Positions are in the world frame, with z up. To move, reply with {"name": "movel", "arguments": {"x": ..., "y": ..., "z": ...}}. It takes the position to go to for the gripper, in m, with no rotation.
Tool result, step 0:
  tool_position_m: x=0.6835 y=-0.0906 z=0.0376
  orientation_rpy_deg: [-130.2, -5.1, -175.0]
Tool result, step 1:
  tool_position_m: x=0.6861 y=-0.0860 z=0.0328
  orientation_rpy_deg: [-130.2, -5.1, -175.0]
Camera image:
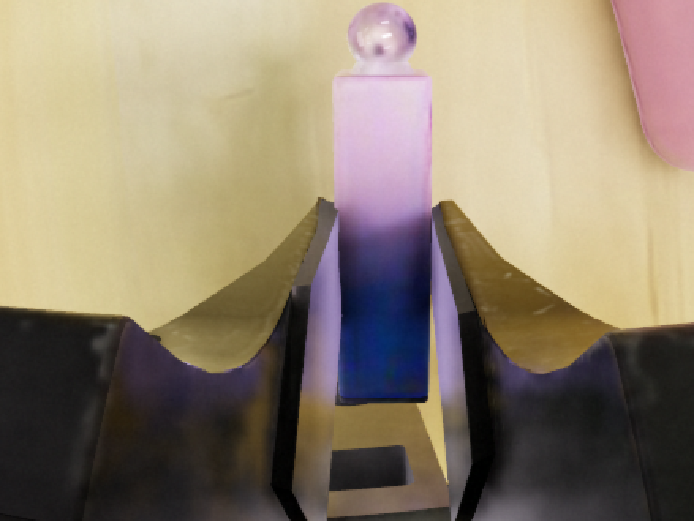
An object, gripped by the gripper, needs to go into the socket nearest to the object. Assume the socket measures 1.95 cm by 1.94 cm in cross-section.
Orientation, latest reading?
[-130.2, -5.1, -175.0]
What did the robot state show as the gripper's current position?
x=0.6861 y=-0.0860 z=0.0328
